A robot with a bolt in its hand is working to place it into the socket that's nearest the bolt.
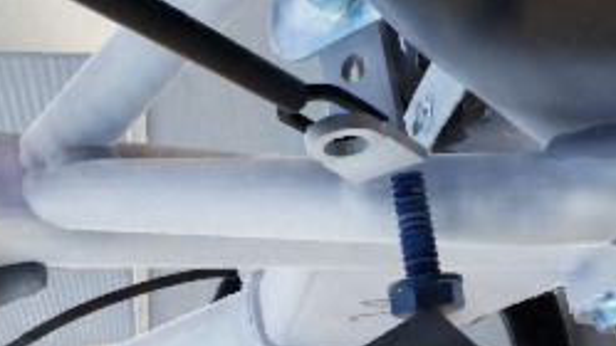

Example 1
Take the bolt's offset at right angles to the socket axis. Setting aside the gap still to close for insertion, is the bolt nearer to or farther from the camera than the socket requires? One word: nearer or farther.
farther

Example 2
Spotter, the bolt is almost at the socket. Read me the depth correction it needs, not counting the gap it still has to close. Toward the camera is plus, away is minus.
+1.7 mm

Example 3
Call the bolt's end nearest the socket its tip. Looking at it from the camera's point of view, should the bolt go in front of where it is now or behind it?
front

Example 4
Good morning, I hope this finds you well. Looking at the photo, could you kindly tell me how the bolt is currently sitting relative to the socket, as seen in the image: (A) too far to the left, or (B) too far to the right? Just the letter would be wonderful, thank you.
B

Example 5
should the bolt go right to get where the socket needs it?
no

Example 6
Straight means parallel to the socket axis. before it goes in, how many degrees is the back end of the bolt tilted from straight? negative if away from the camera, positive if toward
-4°

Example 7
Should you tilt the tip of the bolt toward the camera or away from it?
away

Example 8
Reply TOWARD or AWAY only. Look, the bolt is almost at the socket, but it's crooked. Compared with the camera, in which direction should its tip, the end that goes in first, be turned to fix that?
AWAY
